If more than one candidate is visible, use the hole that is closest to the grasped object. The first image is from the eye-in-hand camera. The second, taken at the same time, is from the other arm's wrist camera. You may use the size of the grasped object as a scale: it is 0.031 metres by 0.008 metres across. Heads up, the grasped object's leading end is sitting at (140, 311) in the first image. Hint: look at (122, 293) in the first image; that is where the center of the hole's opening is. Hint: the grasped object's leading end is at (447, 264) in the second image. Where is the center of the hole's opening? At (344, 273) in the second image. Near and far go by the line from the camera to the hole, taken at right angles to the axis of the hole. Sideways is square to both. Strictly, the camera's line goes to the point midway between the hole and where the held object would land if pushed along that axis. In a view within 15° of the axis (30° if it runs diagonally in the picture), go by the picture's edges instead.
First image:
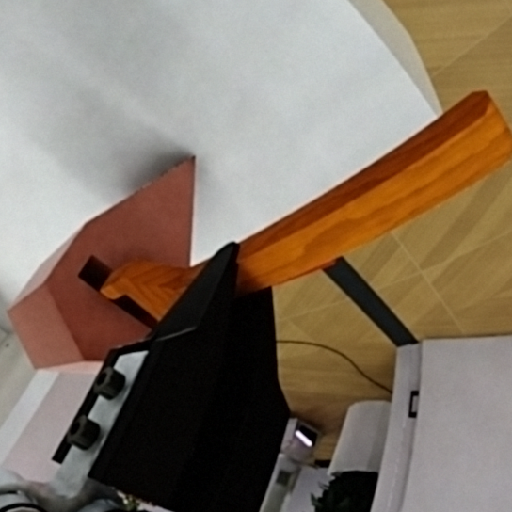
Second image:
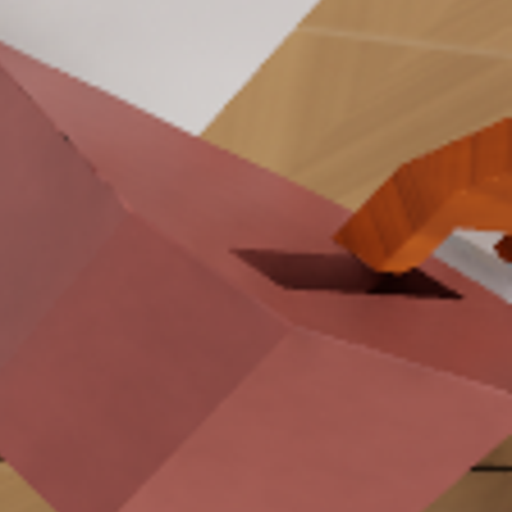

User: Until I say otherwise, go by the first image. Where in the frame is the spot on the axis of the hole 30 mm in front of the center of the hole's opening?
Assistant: (171, 268)

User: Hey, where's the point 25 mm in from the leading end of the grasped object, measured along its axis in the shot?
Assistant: (185, 293)

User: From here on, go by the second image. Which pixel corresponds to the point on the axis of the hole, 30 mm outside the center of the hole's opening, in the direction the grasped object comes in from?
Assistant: (479, 132)

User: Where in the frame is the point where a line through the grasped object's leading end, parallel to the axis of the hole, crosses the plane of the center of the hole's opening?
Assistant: (413, 298)

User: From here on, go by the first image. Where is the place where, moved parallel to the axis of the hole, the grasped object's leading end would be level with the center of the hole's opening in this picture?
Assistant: (129, 315)

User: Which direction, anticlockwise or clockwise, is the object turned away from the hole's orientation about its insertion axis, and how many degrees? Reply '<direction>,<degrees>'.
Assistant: clockwise,3.9

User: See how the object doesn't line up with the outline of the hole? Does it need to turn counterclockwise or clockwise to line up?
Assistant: counterclockwise

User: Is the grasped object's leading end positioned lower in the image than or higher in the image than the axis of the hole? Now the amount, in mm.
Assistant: 8.1 mm lower

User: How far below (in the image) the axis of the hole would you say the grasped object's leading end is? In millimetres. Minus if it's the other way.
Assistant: 8.1

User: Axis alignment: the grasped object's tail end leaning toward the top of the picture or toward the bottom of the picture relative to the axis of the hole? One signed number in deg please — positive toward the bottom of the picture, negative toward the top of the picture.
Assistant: 0.4

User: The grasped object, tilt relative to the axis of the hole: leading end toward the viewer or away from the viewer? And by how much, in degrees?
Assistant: 0.8 degrees away

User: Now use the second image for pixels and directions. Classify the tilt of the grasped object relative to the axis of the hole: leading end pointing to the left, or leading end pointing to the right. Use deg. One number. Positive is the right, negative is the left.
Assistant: -0.7
